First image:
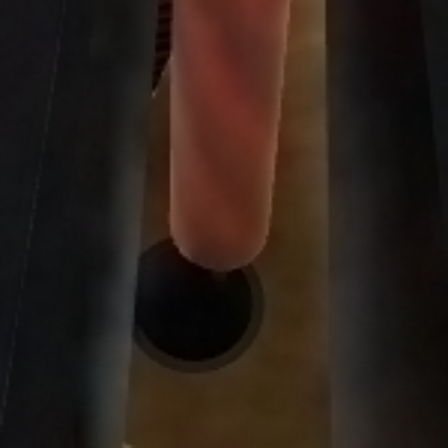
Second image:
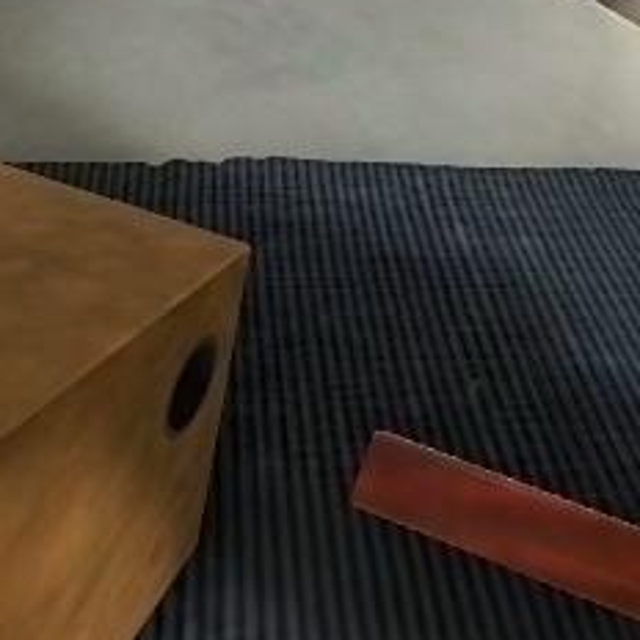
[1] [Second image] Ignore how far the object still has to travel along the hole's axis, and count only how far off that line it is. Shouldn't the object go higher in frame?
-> Yes
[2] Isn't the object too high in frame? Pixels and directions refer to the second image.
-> No
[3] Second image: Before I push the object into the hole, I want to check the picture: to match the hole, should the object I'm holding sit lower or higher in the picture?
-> higher
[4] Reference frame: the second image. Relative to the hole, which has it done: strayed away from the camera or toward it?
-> toward
